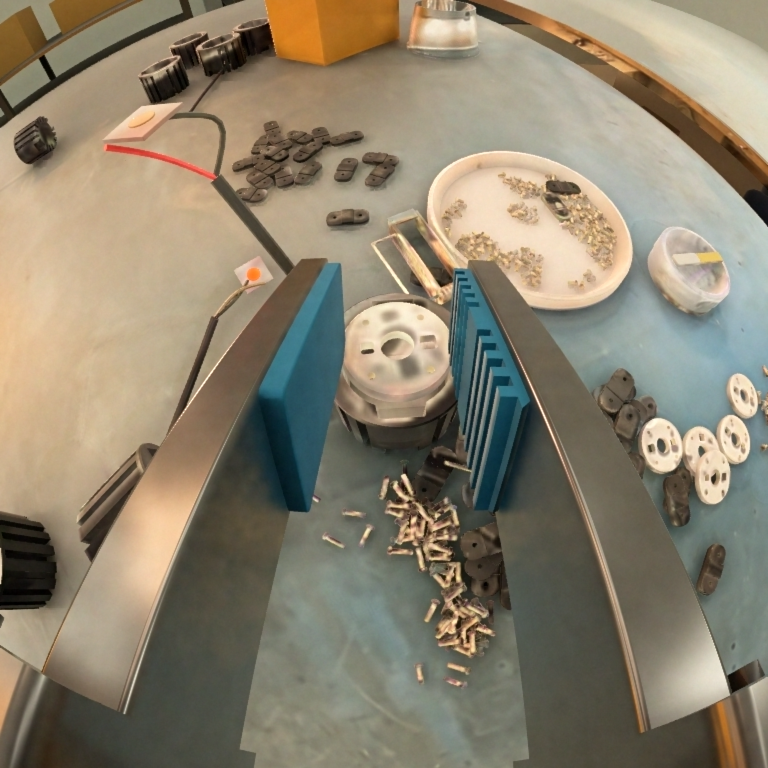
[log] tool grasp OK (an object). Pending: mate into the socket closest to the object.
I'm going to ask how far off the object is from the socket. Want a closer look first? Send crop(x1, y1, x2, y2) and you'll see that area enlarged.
crop(190, 220, 600, 630)
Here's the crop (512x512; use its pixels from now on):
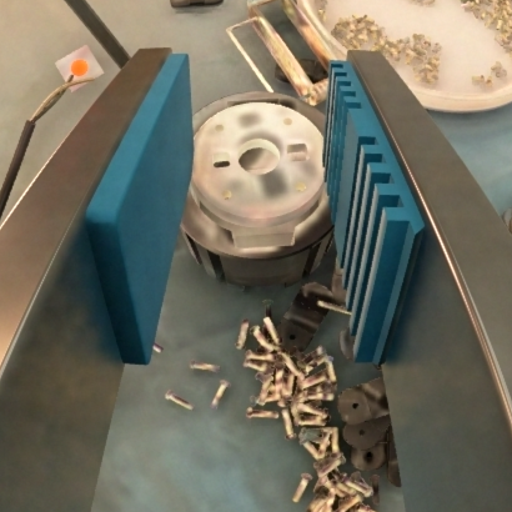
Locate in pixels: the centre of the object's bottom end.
(258, 164)
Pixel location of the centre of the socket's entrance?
(258, 168)
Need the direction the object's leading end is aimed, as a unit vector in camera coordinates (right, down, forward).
[0.03, 0.47, 0.88]
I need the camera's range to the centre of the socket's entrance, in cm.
13.1 cm
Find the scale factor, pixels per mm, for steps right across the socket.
3.8
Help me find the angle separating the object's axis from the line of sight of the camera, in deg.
32°
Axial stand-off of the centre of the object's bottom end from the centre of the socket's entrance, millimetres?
35.5 mm
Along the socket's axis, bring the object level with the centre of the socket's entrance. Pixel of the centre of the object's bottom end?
(259, 229)
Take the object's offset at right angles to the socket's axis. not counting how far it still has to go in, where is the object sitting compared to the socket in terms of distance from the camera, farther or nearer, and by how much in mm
nearer, 17.2 mm
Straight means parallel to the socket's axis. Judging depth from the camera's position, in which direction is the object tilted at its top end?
Away from the camera's position
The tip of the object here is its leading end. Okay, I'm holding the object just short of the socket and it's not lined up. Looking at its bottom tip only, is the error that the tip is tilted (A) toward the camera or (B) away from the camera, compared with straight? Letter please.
A
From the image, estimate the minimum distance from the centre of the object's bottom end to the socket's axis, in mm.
17.2 mm
